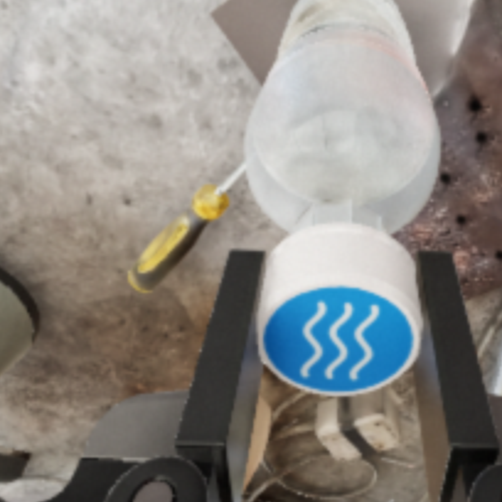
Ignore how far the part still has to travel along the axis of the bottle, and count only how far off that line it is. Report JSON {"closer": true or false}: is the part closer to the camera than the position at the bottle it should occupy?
{"closer": true}
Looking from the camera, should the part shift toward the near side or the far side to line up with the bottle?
Far side
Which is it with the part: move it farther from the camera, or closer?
Move it farther from the camera, 16.9 mm.
